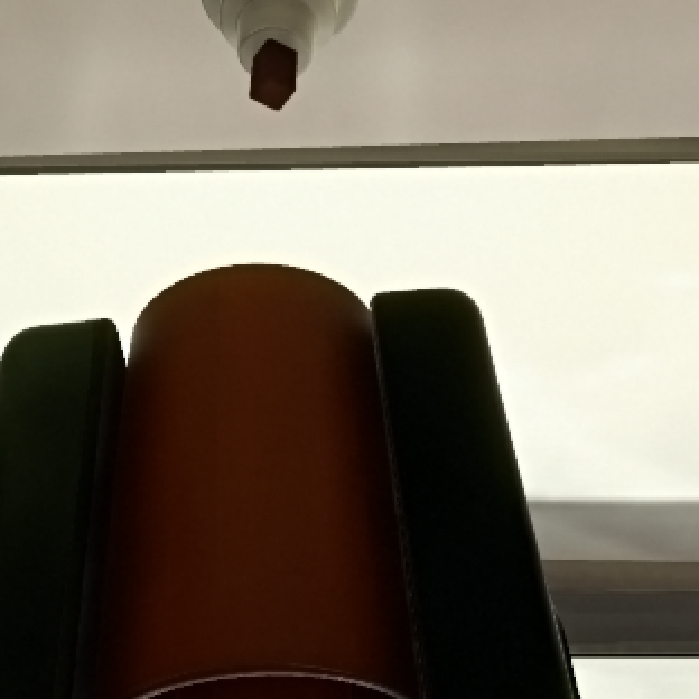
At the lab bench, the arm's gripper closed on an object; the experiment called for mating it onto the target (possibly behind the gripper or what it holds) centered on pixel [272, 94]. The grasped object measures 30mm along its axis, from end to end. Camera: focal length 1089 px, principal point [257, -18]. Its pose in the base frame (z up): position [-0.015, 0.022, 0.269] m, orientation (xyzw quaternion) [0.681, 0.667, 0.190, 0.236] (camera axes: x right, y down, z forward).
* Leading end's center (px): [254, 341]
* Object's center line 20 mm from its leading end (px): [261, 632]
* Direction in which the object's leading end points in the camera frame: [-0.02, -0.59, 0.81]
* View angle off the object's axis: 54°
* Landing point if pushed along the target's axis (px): [272, 73]

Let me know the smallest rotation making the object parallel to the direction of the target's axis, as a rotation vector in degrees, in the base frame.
[4, -1, 0]

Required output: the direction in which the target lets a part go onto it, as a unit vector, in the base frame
[0.00, 0.00, -1.00]

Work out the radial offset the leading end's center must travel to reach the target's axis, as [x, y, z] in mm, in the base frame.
[2.7, -0.1, 0.0]

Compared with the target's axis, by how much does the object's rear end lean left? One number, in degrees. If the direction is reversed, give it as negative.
-5

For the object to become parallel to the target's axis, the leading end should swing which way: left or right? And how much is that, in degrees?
Right, 5°

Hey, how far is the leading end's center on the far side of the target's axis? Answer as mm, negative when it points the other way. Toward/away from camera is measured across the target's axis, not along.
-2.7

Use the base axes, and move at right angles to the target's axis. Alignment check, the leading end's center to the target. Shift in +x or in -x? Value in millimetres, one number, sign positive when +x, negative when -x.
2.7
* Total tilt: 5°
